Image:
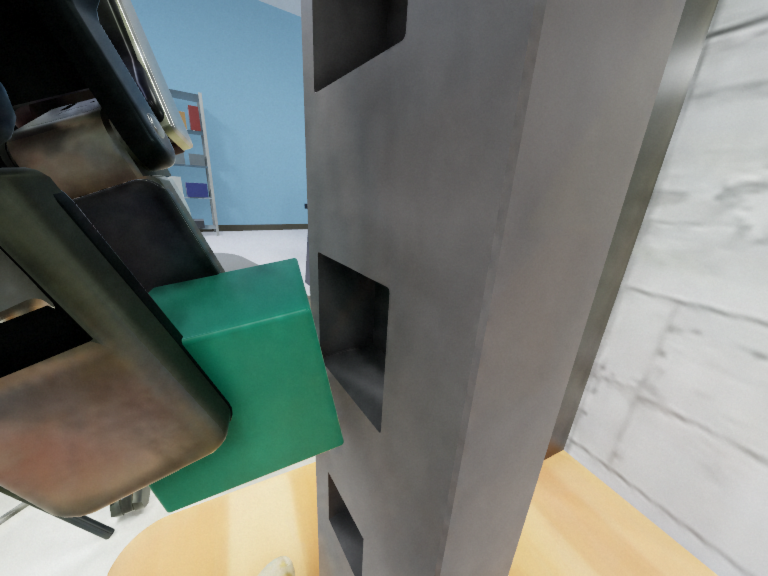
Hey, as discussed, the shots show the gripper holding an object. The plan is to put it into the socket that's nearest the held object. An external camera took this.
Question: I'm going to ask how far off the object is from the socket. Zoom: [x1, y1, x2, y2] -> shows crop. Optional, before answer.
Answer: [80, 160, 440, 520]
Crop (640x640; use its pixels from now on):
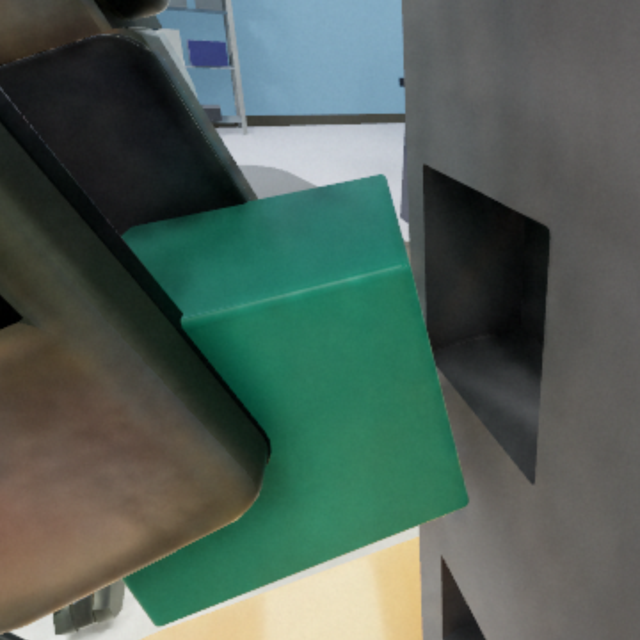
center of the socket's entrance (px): (472, 307)
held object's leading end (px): (423, 321)
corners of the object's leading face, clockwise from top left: (385, 171), (410, 263), (471, 508), (430, 351)
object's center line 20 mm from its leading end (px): (239, 374)
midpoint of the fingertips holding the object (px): (190, 418)
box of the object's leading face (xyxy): [385, 171, 471, 508]
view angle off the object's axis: 89.7°
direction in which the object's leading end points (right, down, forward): [0.93, -0.24, 0.26]
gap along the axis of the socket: 6.6 mm
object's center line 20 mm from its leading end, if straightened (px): (227, 371)
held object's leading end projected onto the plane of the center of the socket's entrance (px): (473, 308)
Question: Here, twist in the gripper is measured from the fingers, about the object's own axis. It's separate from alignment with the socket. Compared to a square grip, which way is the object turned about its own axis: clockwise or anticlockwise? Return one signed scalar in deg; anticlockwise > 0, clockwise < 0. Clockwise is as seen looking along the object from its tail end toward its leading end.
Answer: -1.4
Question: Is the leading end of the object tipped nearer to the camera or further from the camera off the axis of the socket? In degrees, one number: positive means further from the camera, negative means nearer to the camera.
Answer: -18.3
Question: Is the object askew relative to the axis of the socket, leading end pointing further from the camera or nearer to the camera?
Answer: nearer
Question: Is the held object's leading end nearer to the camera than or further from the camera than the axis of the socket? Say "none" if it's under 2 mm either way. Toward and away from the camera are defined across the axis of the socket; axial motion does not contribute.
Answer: none
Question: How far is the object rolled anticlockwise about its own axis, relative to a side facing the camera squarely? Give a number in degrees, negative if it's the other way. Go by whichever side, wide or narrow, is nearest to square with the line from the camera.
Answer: -31.7
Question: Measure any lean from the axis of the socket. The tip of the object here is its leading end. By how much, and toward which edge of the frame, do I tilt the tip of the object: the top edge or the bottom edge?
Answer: 1.8° toward the bottom edge
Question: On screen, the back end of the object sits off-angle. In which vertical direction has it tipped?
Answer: Down
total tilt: 18.4°
